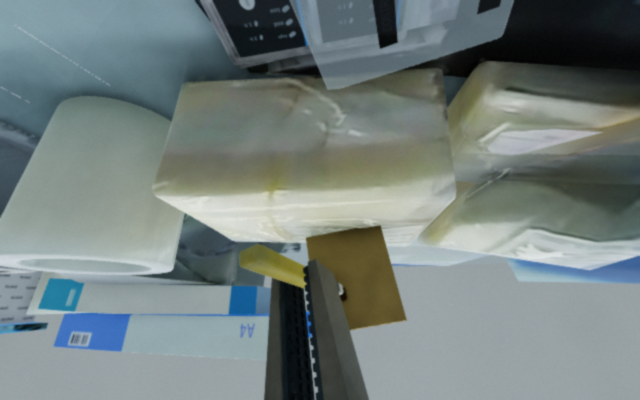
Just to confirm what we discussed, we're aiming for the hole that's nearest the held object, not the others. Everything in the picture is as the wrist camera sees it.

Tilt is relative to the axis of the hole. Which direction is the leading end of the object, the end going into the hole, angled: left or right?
right
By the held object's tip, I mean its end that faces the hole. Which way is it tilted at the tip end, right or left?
right
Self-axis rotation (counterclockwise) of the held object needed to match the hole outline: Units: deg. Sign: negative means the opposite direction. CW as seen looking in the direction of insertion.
-4.6
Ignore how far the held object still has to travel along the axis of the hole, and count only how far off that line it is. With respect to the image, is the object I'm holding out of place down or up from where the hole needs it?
up
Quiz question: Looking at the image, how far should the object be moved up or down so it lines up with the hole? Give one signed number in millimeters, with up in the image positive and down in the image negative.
-2 mm
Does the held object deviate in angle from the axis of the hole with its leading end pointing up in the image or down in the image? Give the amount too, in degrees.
down, 6.5°
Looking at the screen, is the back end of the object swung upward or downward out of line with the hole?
upward
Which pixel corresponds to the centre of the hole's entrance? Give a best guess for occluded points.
[336, 294]
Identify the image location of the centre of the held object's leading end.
[336, 291]
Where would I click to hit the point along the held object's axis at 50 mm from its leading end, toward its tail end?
[295, 274]
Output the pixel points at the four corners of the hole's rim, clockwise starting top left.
[325, 288], [344, 284], [347, 300], [327, 303]
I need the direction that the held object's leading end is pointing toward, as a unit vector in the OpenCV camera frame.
[0.44, 0.45, 0.78]
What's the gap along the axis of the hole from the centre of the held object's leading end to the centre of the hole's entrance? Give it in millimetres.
Can't tell exactly from nearly end-on: probably 2 to 20 mm. A side view would help.
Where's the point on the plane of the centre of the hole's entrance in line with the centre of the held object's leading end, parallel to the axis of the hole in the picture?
[337, 291]
